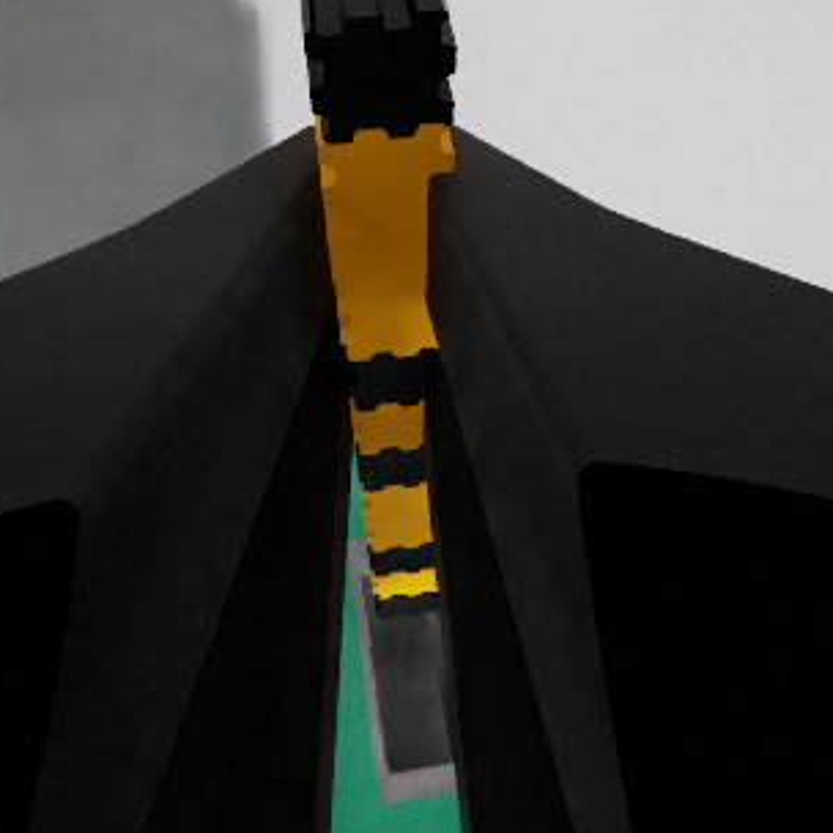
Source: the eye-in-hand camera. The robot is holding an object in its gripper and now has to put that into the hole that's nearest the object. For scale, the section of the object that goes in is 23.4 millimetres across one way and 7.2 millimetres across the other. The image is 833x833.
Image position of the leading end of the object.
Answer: [396, 523]
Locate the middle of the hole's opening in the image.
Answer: [408, 653]
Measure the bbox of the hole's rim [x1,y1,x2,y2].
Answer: [356, 549, 468, 774]
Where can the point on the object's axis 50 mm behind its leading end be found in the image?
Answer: [382, 244]
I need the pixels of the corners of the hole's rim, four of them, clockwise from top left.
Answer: [356, 560], [428, 549], [468, 761], [385, 774]
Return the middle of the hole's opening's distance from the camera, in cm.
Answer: 11.3 cm
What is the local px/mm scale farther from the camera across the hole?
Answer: 8.4
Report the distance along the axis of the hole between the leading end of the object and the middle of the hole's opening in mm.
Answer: 9 mm
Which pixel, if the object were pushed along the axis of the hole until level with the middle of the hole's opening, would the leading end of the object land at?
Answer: [399, 555]
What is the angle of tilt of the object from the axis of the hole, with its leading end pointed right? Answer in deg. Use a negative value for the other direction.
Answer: 0
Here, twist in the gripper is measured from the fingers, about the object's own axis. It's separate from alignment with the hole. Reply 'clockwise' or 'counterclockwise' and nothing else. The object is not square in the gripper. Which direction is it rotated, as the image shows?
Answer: counterclockwise
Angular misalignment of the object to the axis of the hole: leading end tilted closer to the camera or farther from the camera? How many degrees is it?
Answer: Farther, 1°
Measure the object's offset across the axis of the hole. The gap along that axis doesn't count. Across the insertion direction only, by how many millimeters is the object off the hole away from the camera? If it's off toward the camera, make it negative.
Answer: +13 mm
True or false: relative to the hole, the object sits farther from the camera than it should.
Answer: True
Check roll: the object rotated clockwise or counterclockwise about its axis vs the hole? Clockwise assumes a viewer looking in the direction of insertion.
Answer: Clockwise
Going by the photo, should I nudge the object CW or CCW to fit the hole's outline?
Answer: Nudge it 2° CCW.
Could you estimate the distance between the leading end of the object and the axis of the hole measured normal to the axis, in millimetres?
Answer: 13 mm
